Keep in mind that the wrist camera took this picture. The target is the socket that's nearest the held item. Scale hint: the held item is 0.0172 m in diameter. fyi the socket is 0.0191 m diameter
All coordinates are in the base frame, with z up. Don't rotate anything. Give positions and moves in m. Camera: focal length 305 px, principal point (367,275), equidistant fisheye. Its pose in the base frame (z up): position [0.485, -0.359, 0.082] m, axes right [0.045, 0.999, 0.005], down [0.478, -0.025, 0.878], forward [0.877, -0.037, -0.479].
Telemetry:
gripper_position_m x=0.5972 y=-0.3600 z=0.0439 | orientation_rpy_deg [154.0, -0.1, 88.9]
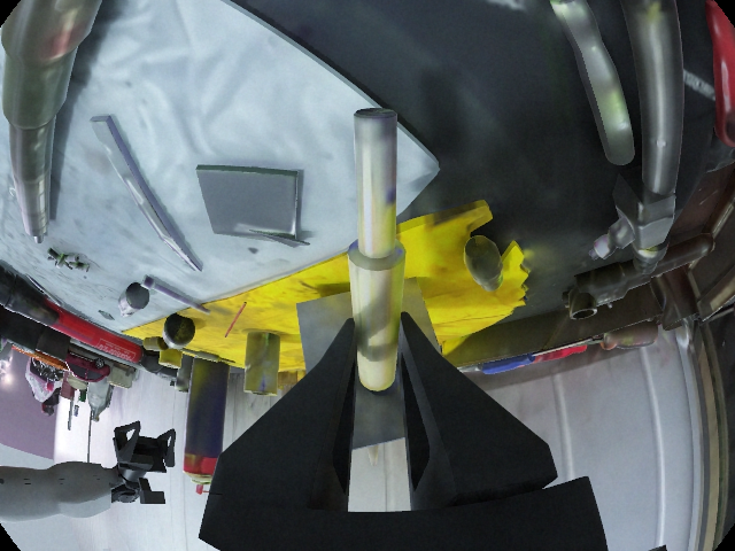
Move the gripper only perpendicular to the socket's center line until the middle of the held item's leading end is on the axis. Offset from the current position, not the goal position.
x=0.0000 y=0.0021 z=0.0001
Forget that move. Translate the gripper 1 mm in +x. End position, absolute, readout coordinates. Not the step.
x=0.5982 y=-0.3600 z=0.0439
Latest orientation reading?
[154.0, -0.1, 88.9]
